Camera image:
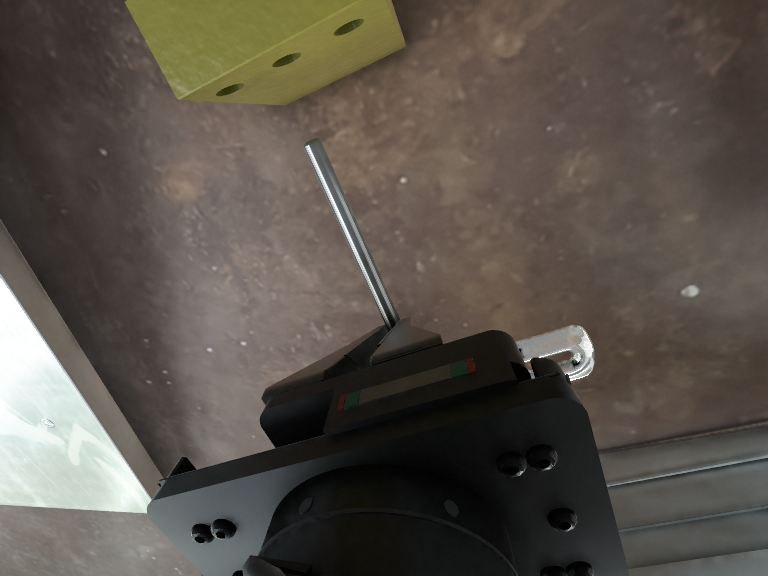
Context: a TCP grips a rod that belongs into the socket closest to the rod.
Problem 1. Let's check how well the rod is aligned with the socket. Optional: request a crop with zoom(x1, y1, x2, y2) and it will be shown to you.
zoom(150, 0, 400, 250)
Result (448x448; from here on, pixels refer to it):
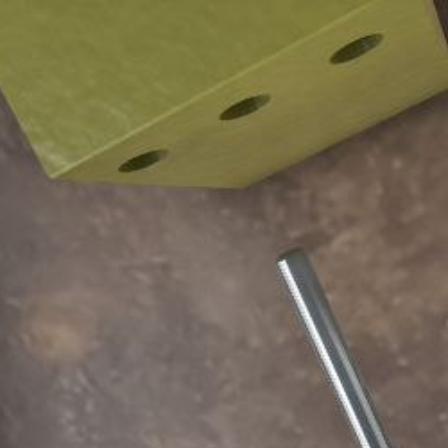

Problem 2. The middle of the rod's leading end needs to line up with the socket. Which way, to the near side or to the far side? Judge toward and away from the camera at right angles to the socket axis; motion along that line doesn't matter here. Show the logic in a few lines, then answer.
Leading end at (287, 251), socket at (245, 107)
Gap along the axis ≈ 28.0 mm
Pushed straight in, it lands at (226, 112)
Its miss has a component of 3.4 px to the near side
Scale that way ≈ 1.33 px/mm
Offset = 3.4 / 1.33 = 2.6 mm
So: Far side
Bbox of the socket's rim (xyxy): [218, 94, 271, 120]
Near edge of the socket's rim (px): (242, 100)
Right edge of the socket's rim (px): (271, 96)
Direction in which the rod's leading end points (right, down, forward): [-0.38, -0.86, -0.35]
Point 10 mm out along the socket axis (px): (267, 159)
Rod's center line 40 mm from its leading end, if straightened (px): (362, 421)
